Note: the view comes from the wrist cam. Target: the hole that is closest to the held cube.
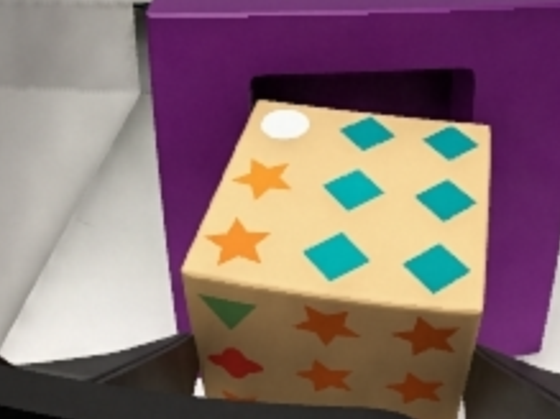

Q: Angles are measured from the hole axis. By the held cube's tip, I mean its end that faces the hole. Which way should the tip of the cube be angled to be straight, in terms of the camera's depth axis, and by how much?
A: Away from the camera, 9°
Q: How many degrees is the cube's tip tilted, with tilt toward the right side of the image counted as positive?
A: 18°
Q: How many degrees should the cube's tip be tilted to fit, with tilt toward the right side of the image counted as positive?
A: -18°
